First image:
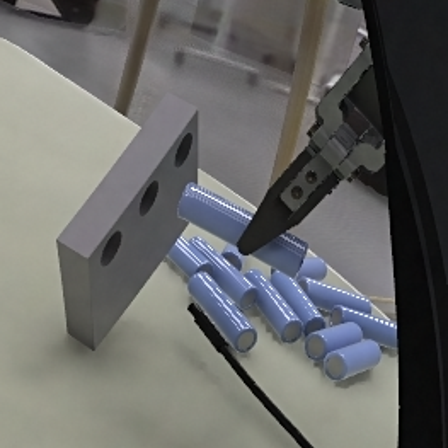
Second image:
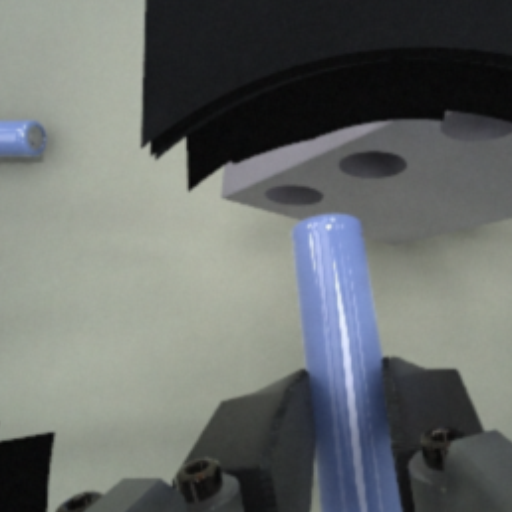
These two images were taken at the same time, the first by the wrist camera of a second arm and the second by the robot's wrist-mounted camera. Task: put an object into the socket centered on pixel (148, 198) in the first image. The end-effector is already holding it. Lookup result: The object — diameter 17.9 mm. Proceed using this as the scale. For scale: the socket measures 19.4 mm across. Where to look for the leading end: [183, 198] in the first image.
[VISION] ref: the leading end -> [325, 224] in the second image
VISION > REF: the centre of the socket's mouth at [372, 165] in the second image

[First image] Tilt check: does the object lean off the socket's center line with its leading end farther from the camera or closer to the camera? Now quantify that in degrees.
8 degrees closer
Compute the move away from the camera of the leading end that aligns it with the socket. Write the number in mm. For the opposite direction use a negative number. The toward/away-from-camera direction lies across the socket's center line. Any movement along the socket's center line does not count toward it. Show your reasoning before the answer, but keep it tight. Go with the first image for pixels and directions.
The first image: leading end at [183, 198], socket at [148, 198]
The second image: leading end at [325, 224], socket at [372, 165]
Let g be the gap along the axis, d the offset away from the first image's camera, and s the offset downward in the first image
s ≈ -8.5 mm
In the first image it looks 15.3 mm out along the axis: 0.95 g + 0.33 d = 15.3
In the second image it looks -11.9 mm across the axis (right is positive): 0.97 d - 0.24 s = -11.9
Solving: g = 21.1 mm, d = -14.4 mm
Final answer: 14.4
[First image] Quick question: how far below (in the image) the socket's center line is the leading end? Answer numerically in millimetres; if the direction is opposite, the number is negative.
-8.5
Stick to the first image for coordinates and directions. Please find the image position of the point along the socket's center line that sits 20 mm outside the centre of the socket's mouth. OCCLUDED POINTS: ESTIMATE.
[181, 217]
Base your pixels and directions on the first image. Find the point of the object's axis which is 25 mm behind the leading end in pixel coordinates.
[229, 222]
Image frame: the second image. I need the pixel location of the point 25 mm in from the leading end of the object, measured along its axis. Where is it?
[339, 324]
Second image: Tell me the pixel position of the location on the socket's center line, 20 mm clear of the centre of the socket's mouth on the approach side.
[372, 233]
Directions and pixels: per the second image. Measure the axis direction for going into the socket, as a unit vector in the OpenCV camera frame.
[0.03, -0.93, 0.36]
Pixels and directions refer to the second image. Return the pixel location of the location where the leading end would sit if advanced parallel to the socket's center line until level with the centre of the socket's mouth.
[327, 148]
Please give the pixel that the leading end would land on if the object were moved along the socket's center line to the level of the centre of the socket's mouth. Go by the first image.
[147, 177]
